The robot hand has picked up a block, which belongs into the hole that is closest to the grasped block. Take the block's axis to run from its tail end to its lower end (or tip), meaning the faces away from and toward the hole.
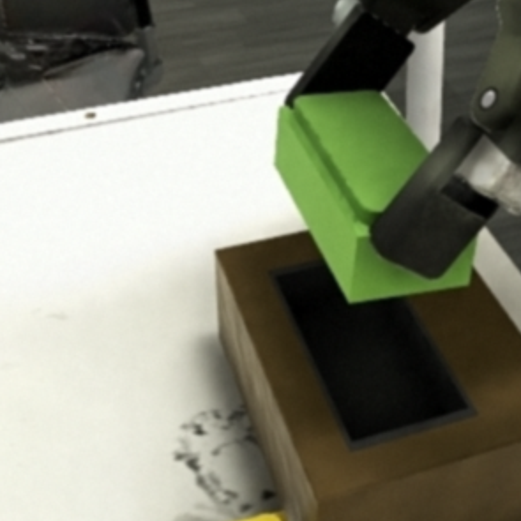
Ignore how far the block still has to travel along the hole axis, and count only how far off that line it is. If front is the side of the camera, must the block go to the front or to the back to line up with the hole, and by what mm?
To the front, 8.4 mm.
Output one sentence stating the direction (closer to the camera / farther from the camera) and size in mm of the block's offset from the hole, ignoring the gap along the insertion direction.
The block is 8.4 mm farther from the camera.
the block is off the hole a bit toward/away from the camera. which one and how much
away, 8.4 mm
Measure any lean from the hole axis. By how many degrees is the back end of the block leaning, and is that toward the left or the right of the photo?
4°, toward the right.
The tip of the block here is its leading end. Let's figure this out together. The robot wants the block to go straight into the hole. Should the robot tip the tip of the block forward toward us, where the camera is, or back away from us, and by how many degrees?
Back away from us, 4 degrees.
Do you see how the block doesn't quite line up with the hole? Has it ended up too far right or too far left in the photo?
It's ended up too far left.
